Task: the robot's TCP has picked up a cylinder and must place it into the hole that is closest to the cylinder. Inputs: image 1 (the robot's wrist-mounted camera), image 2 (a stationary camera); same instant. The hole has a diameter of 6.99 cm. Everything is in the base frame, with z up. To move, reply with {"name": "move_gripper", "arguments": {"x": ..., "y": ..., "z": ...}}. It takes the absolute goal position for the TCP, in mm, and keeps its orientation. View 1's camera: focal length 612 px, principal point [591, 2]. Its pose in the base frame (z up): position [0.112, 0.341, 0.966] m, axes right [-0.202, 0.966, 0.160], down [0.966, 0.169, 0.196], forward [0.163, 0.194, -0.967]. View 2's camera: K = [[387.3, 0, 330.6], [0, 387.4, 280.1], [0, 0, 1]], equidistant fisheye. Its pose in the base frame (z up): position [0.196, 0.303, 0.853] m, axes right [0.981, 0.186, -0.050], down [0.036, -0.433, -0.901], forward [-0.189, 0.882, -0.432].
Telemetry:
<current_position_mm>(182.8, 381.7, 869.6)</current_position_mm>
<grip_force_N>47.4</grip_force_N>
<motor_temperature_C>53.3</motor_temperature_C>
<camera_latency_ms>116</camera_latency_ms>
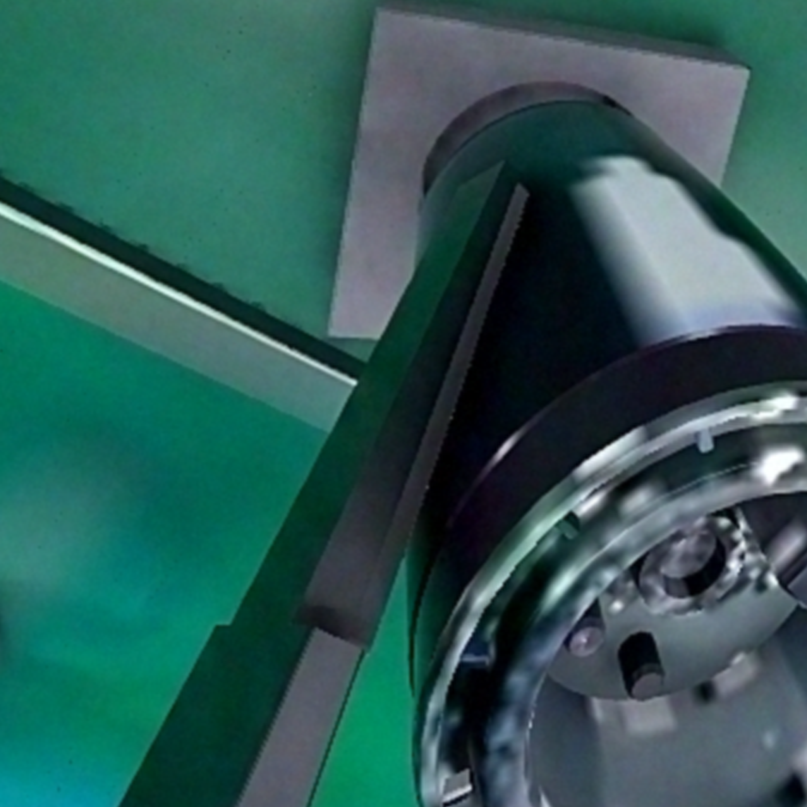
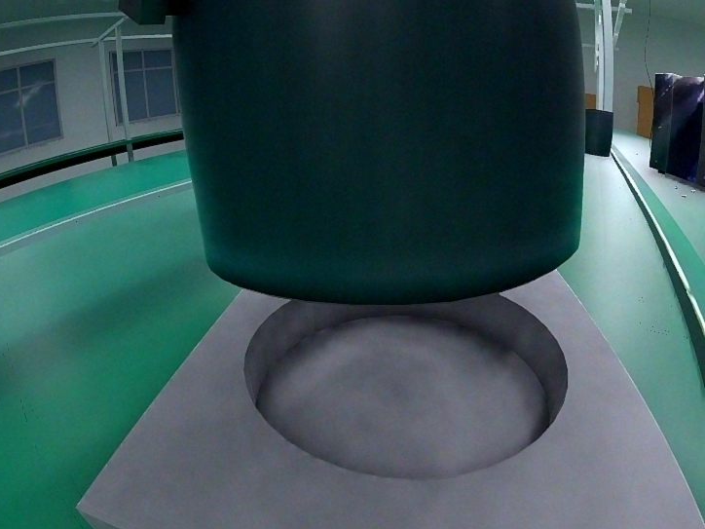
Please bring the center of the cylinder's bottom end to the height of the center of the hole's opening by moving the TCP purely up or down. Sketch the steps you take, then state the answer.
Now at (182.8, 381.7, 869.6)
Move by (0.0, 0.0, -24.3)
x: 182.8 + 0.0 = 182.8
y: 381.7 + 0.0 = 381.7
z: 869.6 - 24.3 = 845.3
Answer: {"name": "move_gripper", "arguments": {"x": 182.8, "y": 381.7, "z": 845.3}}
